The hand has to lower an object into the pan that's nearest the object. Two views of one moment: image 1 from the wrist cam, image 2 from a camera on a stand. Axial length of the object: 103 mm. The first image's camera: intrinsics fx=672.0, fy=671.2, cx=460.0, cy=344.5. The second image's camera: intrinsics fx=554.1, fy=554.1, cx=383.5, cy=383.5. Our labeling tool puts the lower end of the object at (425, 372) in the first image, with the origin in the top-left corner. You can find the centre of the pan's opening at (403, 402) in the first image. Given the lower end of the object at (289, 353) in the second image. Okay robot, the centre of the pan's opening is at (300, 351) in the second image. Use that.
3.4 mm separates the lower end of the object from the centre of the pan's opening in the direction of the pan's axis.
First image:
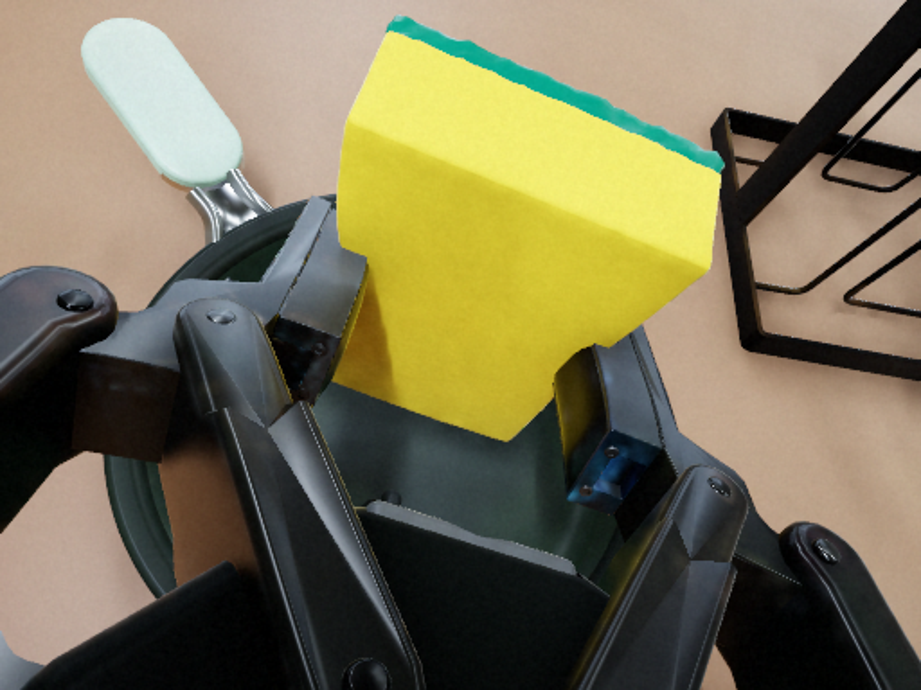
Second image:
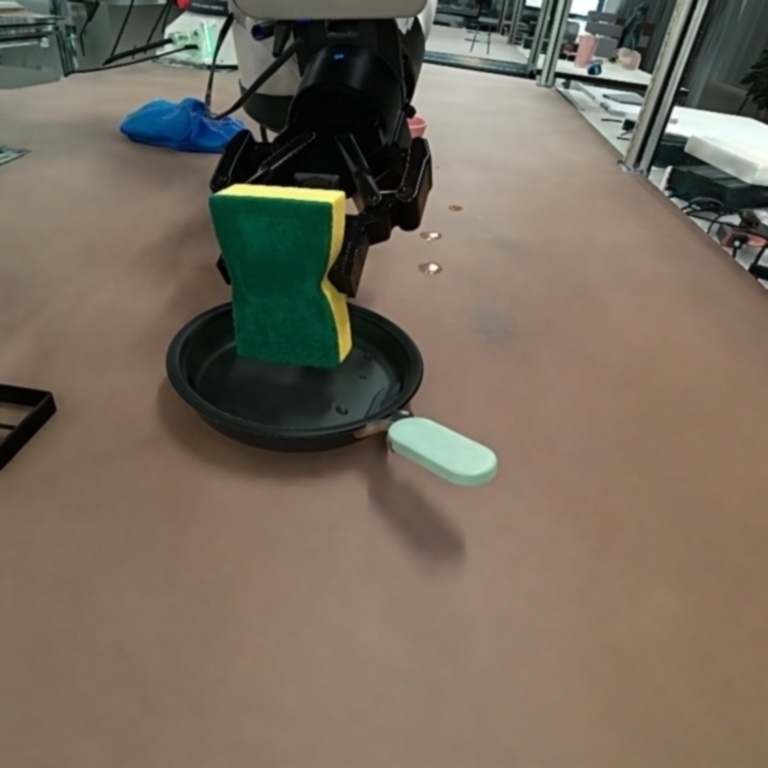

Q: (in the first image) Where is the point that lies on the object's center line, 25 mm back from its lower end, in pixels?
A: (449, 336)
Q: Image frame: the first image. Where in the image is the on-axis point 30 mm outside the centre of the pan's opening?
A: (416, 357)
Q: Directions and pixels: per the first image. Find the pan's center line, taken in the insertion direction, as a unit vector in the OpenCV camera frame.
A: [-0.19, 0.47, 0.86]
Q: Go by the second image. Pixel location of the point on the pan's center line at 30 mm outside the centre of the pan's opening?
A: (301, 312)
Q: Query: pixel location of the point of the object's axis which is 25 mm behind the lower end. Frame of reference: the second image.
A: (285, 319)
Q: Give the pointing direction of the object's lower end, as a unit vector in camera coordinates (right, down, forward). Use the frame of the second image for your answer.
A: [0.00, 0.83, 0.56]
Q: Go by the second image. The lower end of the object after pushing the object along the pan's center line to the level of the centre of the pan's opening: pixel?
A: (288, 358)
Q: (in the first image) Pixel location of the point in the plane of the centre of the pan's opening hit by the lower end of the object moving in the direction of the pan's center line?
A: (424, 377)
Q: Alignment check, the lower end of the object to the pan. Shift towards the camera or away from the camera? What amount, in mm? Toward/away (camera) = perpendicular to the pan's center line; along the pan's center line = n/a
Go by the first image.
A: 10.2 mm towards
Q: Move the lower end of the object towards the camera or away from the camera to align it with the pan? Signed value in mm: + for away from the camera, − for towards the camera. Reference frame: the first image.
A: -10.2
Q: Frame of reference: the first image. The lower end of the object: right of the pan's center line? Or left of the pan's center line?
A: right
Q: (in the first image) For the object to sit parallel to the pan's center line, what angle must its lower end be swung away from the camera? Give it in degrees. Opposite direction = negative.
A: -0.3
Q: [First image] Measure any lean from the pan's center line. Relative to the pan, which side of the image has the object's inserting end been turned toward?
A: Left
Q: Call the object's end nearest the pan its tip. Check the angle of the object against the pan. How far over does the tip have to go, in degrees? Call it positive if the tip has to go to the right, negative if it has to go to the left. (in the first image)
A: +6.7°
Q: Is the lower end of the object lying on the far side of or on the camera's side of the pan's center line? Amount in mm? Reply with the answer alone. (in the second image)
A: 8.0 mm to the camera's side
